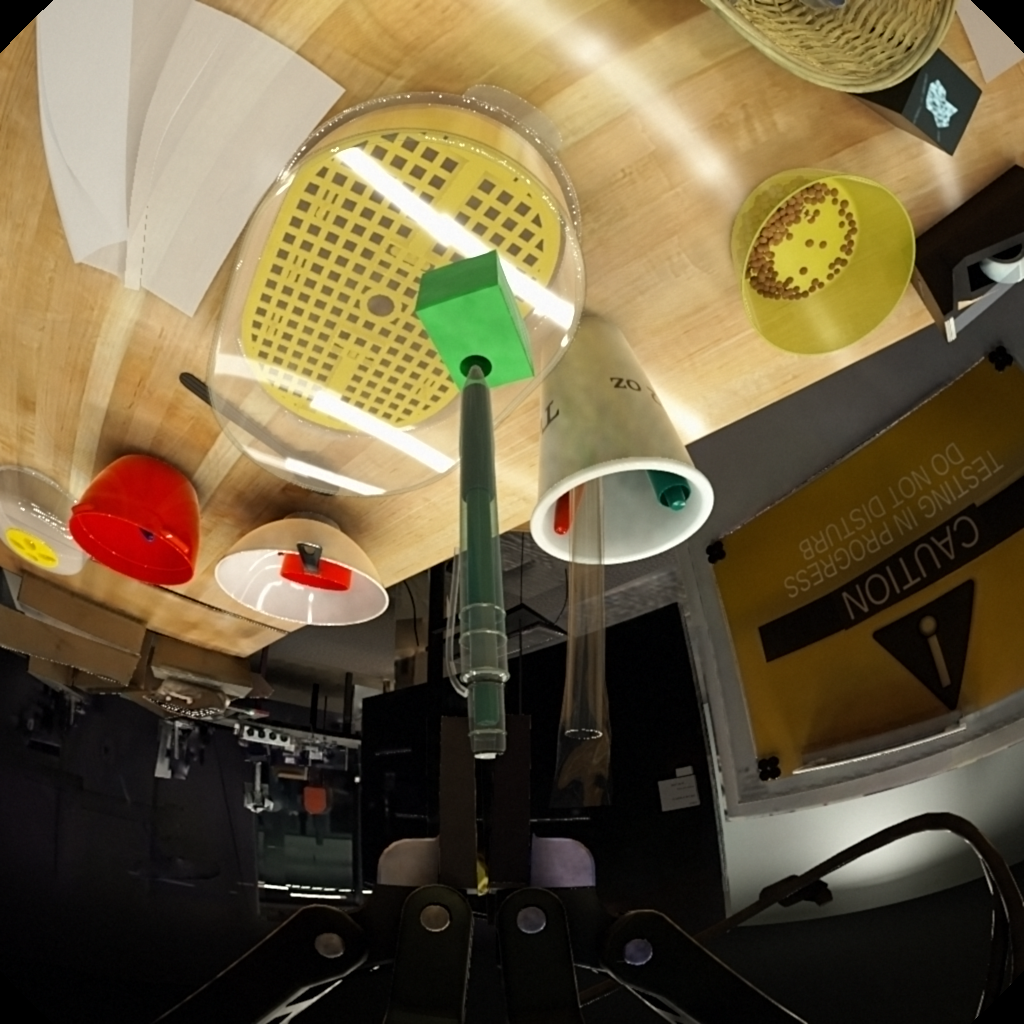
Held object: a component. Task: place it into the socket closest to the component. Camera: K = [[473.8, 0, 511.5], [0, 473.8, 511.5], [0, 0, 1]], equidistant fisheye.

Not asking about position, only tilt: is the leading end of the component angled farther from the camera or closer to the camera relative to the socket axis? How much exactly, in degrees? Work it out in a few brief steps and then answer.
Leading end at (475,367)
50 mm back along its center line: (476,453)
If it were straight, that would be at (475,467)
The difference has a component of 13.1 px closer to the camera
At about 2.05 px/mm, that's 13.1 / 2.05 = 6.4 mm
Its rear end leans asin(6.4 / 50) = 7° that way, so its leading end points farther from the camera
Answer: farther, 7°

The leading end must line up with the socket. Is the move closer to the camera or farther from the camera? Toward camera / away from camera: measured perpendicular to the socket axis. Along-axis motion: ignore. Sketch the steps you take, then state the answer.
Leading end at (475,367), socket at (475,367)
Gap along the axis ≈ 10.0 mm
Pushed straight in, it lands at (475,351)
Its miss has a component of 15.9 px closer to the camera
Scale that way ≈ 1.91 px/mm
Offset = 15.9 / 1.91 = 8.3 mm
Answer: farther

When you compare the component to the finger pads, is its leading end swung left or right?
left
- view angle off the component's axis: 32°
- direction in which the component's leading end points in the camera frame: [-0.07, -0.76, 0.65]
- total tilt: 7°
